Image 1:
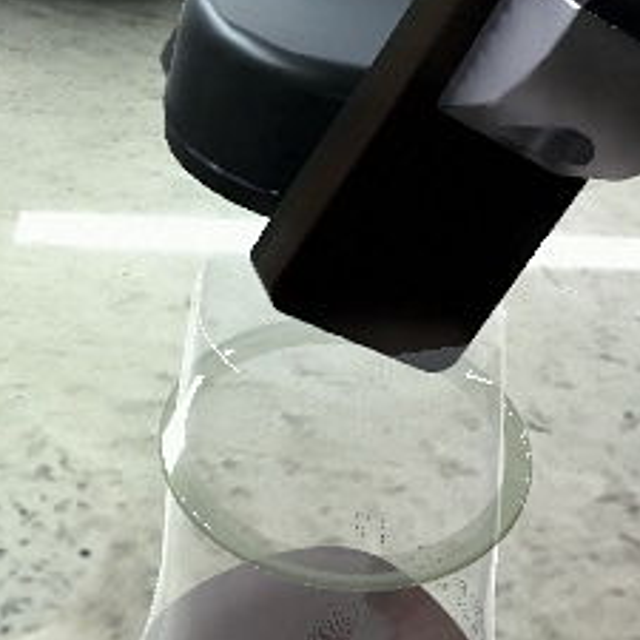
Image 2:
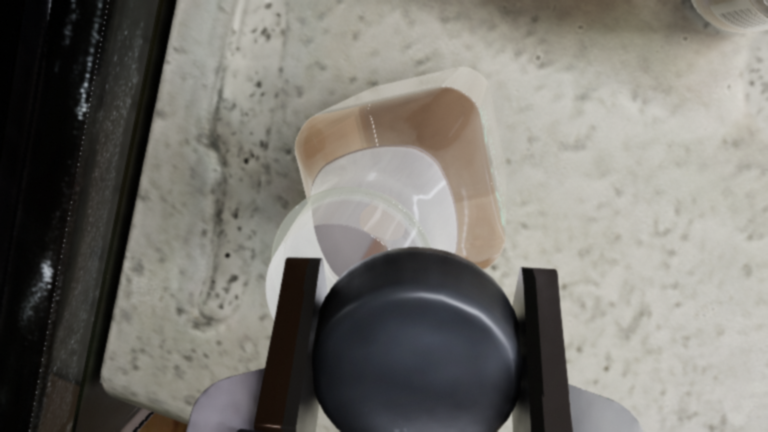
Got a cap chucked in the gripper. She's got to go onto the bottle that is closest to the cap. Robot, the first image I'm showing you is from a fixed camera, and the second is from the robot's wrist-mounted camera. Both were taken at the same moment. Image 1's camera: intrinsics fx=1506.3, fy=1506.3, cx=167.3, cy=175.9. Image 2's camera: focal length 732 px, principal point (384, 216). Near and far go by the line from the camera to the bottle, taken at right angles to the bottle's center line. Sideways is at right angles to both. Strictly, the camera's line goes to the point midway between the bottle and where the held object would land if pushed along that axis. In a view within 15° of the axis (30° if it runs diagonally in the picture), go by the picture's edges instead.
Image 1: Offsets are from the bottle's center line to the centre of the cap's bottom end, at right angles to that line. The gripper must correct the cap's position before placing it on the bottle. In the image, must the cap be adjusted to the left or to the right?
To the right
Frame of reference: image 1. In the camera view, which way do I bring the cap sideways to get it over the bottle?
To the right
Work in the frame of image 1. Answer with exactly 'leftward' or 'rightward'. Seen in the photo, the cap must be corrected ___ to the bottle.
rightward
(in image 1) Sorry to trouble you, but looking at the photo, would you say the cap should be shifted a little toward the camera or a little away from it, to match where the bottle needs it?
toward
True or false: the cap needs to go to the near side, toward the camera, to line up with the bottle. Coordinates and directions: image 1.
True
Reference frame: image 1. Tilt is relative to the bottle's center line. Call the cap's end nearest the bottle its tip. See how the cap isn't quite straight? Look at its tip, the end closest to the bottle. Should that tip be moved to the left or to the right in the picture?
Right
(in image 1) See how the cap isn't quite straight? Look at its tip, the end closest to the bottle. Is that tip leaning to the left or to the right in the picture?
Left
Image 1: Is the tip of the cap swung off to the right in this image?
No.
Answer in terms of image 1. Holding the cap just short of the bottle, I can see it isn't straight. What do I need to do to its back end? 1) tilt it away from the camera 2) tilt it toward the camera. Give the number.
2
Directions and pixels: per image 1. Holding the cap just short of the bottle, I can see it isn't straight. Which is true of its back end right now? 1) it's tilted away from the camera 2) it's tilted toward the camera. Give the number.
1
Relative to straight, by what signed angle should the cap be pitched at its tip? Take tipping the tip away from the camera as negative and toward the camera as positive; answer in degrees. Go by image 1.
-8°
